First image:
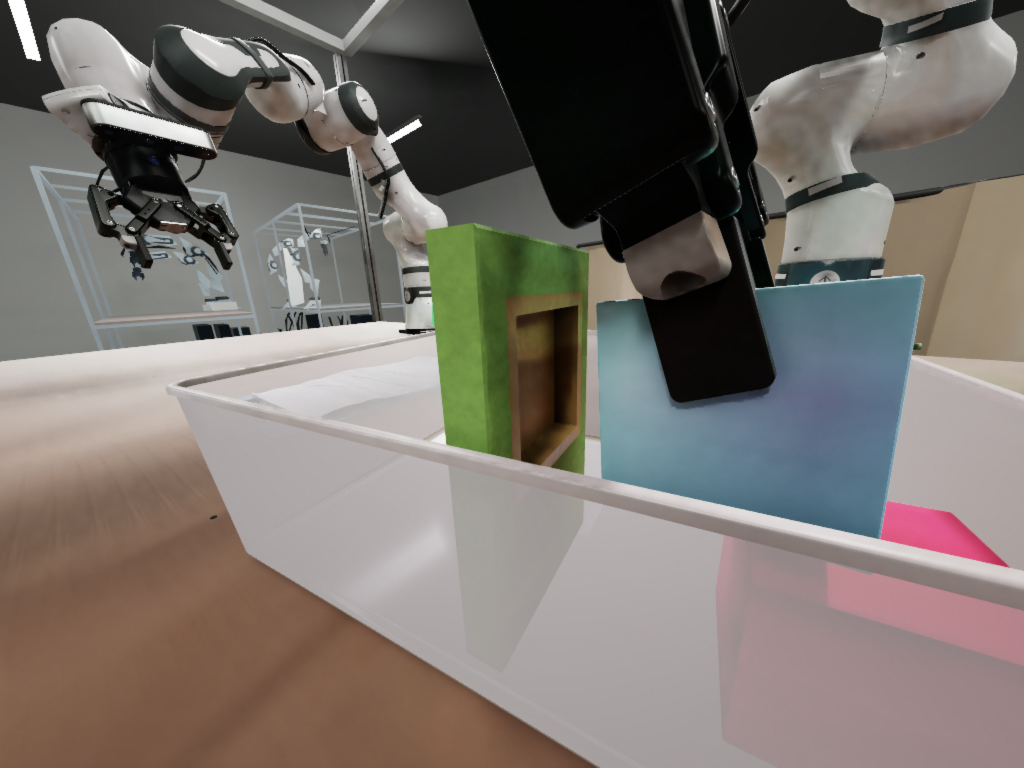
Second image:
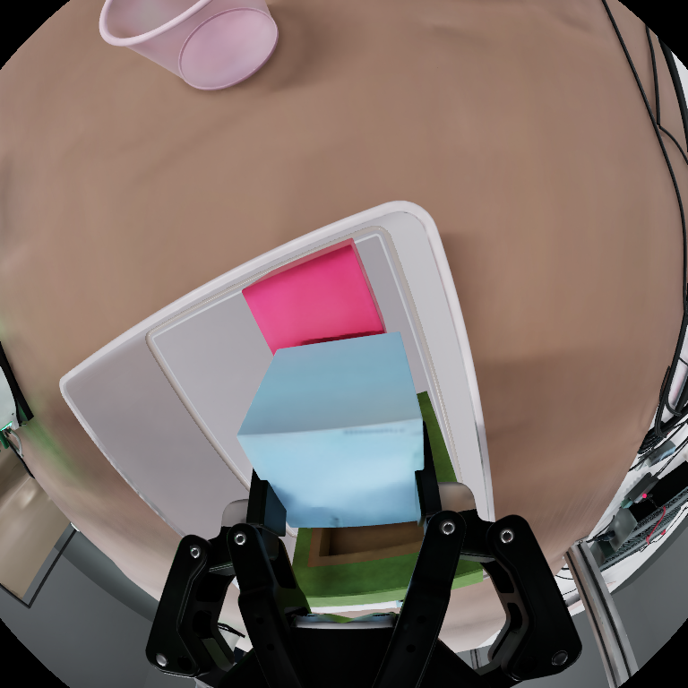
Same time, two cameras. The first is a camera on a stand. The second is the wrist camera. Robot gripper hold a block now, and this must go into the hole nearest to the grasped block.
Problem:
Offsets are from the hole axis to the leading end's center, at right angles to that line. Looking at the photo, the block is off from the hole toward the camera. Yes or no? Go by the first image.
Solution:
Yes

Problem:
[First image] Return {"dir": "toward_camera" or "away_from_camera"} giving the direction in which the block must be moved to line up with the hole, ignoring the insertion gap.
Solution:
{"dir": "away_from_camera"}

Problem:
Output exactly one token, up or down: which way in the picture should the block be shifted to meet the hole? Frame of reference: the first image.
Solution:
down

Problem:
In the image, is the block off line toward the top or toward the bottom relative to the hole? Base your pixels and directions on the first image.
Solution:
Toward the top

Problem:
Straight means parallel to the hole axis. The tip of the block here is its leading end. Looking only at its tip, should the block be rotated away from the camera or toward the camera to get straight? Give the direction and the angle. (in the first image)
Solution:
Toward the camera, 11°

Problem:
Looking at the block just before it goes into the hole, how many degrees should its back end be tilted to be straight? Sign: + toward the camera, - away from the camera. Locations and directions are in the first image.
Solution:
-11°

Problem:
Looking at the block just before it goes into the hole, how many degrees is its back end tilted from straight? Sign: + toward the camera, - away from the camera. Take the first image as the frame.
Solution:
+11°
